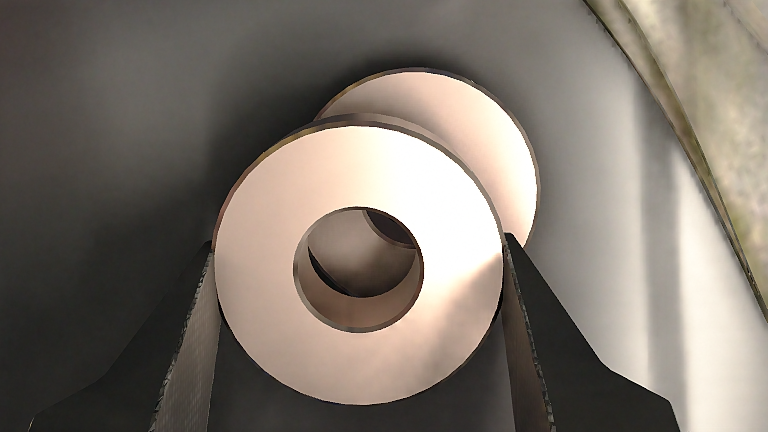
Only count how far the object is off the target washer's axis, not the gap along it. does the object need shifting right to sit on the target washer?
yes

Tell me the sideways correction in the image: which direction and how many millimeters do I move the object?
Right, 7 mm

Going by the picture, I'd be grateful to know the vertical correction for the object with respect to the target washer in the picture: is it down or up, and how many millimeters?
Up, 6 mm

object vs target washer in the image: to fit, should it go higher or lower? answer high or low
high

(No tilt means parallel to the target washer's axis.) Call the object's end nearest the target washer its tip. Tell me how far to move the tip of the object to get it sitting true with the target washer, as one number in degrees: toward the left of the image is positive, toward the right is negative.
-5°

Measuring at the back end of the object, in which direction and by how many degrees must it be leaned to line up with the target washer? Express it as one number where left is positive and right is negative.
+5°
